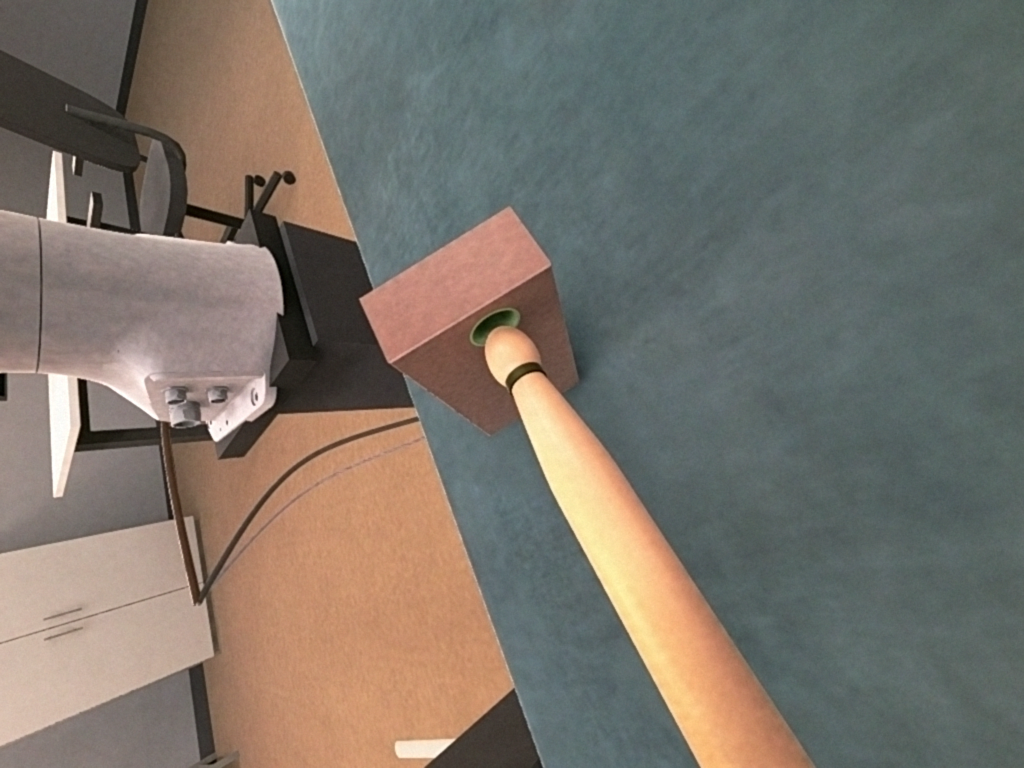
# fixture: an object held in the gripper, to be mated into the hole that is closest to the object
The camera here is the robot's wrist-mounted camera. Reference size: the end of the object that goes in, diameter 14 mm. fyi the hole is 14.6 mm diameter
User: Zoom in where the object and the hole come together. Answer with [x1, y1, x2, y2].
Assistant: [430, 250, 650, 470]
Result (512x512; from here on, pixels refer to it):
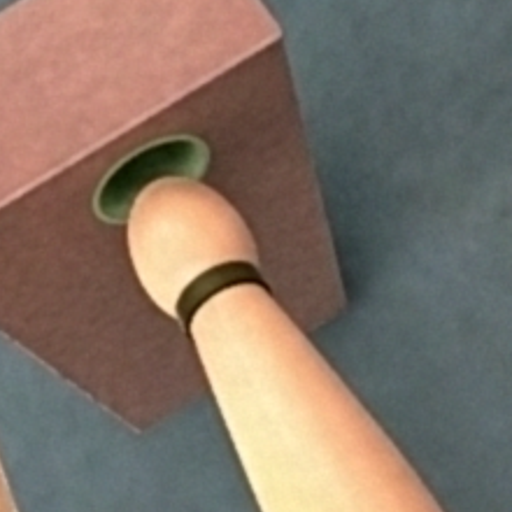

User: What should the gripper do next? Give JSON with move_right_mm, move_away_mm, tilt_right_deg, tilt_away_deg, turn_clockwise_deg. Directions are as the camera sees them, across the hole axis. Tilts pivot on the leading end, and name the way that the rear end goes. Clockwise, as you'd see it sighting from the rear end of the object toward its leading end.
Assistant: {"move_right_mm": 0.1, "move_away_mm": -1.8, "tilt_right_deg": 0, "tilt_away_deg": 11, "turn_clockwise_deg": 0}

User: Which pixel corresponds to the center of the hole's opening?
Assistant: (152, 181)

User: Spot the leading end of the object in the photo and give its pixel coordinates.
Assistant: (157, 191)

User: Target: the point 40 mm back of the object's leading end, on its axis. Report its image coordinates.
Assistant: (310, 449)

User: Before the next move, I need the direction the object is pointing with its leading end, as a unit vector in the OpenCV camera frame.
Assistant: [-0.41, -0.72, 0.55]

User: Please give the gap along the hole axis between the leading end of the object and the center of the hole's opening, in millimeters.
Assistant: 0.6 mm

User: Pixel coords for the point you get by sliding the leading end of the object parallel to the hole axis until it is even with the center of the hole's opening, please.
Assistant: (154, 188)
